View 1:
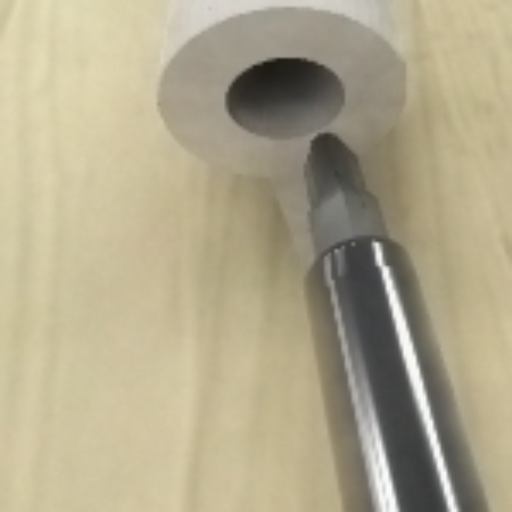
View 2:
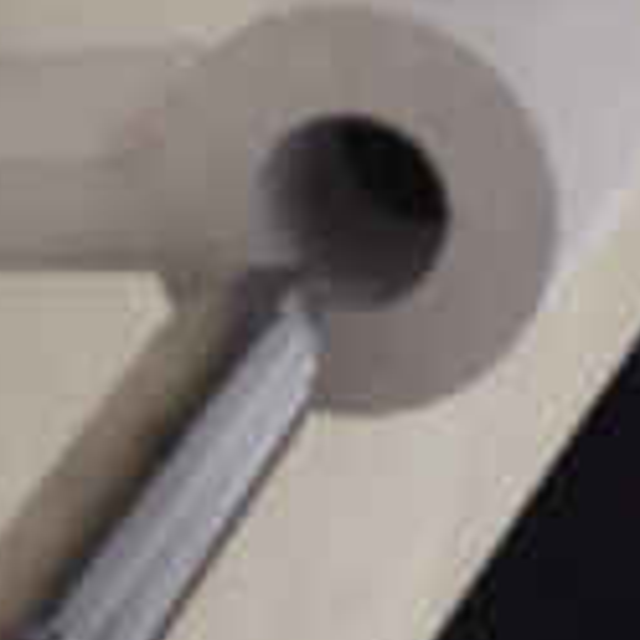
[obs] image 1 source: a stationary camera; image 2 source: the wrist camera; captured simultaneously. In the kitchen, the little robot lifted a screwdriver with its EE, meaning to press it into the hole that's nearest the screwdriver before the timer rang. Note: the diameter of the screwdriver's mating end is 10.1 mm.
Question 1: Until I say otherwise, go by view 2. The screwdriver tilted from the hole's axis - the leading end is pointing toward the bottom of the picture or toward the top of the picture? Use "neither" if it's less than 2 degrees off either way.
Up

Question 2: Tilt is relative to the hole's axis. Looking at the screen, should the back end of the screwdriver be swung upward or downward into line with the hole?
upward

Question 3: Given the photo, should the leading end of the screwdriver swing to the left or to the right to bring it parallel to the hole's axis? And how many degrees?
Left, 1 degree

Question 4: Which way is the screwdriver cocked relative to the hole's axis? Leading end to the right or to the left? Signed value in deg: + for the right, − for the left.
1

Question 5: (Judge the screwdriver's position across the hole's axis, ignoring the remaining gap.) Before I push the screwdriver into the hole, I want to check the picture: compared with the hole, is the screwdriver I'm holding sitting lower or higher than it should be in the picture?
lower

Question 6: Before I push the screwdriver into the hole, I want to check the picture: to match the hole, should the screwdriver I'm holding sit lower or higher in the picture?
higher
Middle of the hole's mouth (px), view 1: (286, 100)
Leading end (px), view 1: (324, 139)
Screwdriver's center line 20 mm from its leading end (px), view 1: (369, 325)
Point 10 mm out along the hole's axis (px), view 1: (288, 178)
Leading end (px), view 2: (298, 282)
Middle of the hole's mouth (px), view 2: (348, 213)
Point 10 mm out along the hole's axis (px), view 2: (312, 247)
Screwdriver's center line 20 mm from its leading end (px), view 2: (212, 401)
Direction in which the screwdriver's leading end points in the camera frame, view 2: [0.25, -0.31, 0.92]
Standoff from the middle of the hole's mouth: 4.0 mm
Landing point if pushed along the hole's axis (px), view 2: (312, 268)
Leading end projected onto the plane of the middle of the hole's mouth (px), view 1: (322, 110)

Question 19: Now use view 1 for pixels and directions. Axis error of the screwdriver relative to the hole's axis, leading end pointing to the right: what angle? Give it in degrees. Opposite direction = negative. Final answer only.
-7

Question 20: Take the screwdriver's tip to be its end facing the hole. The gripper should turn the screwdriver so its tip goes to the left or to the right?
So the tip goes to the right.
